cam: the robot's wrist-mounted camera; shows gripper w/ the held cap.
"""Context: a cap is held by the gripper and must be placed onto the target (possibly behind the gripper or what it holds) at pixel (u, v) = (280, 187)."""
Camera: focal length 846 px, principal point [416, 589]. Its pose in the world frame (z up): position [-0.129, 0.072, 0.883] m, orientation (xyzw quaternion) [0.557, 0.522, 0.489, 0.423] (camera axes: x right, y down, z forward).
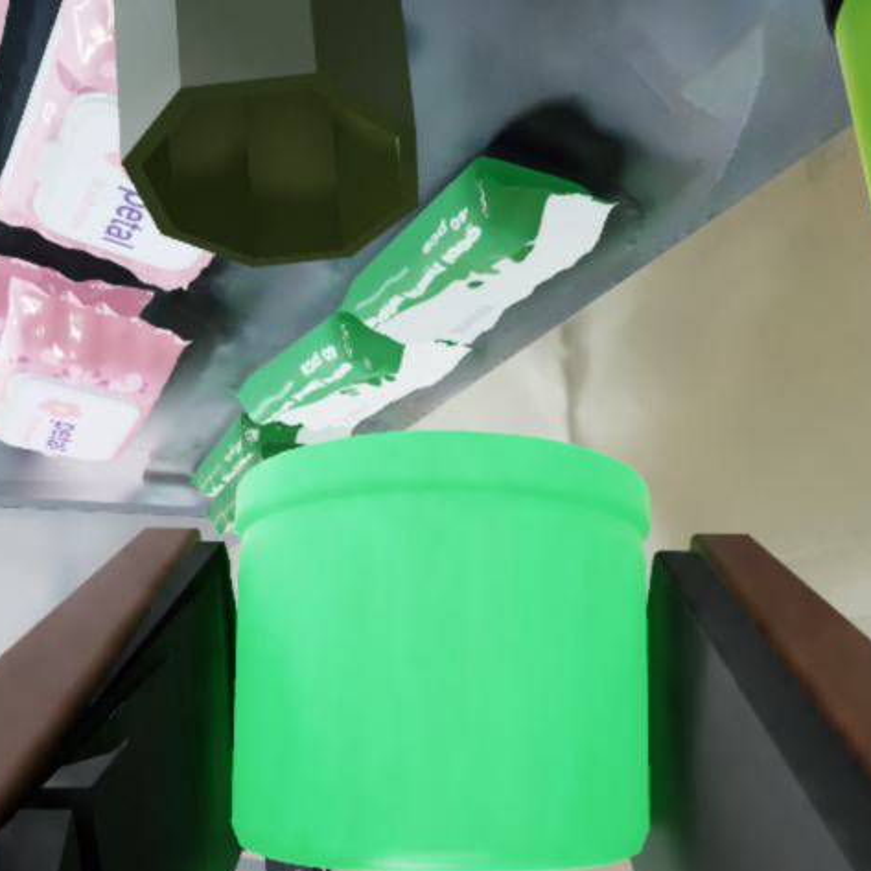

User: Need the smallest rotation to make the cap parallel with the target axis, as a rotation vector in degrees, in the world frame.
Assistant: [-7, 1, 0]
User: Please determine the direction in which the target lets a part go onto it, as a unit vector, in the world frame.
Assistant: [0.00, 0.00, -1.00]
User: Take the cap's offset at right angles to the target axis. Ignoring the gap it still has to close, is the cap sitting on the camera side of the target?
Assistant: Yes
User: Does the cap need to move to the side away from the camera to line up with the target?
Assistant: Yes
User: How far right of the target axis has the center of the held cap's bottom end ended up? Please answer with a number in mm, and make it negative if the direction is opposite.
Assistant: 10
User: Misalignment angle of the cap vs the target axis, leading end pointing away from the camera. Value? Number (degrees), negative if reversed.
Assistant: 1
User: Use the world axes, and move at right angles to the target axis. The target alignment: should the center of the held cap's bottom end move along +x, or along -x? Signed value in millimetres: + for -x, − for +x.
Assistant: -2
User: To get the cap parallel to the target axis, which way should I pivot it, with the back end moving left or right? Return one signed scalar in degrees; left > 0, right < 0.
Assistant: -7
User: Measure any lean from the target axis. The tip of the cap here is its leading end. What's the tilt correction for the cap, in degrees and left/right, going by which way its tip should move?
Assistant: 7° left
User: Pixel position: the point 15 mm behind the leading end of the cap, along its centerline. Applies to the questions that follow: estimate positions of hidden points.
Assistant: [439, 702]
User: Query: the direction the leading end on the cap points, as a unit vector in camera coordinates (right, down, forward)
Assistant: [0.01, -0.98, 0.18]
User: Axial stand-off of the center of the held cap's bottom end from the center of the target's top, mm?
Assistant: 29 mm
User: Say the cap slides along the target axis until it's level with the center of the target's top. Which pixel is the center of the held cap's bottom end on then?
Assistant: [402, 159]
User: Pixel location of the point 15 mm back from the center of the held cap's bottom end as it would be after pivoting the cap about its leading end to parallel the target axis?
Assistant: [463, 701]
